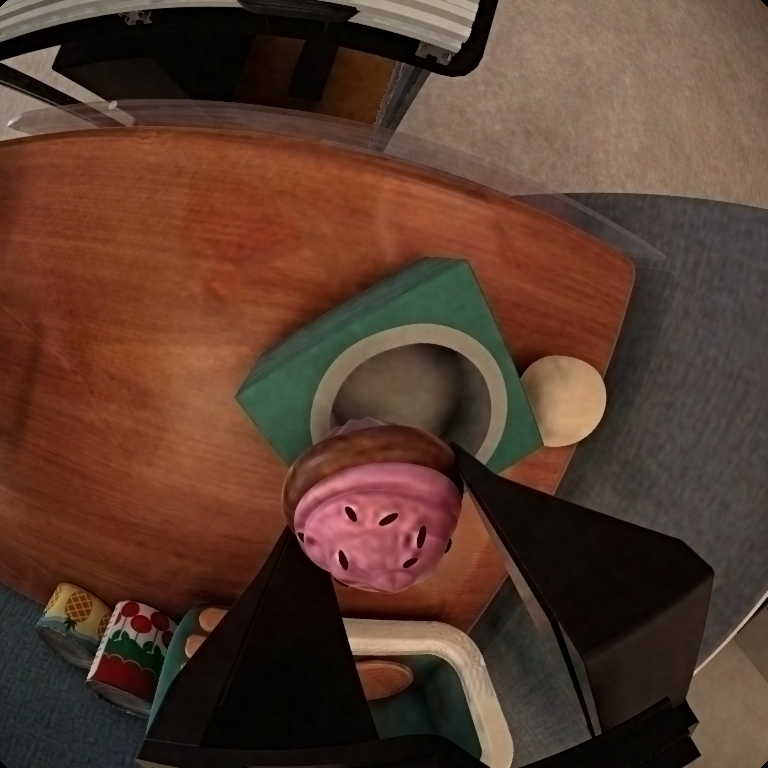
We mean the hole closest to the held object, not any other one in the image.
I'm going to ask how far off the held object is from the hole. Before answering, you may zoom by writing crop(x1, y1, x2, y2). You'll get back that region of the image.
crop(210, 260, 670, 720)
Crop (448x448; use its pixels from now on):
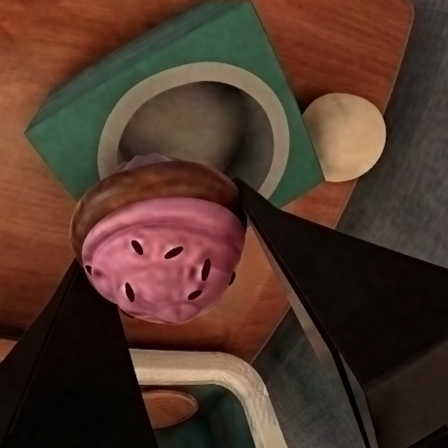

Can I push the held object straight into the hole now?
Not yet. Swing the held object's rear end 11 deg to the near side, pivoting on its leading end. Move the held object 18.7 mm right. Then push it straight in.
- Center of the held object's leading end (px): (150, 183)
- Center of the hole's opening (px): (198, 159)
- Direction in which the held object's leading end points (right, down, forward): [-0.17, -0.51, 0.85]
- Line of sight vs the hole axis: 29 deg
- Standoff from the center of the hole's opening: 4.5 mm
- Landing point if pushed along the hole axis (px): (148, 177)
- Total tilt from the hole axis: 11 deg
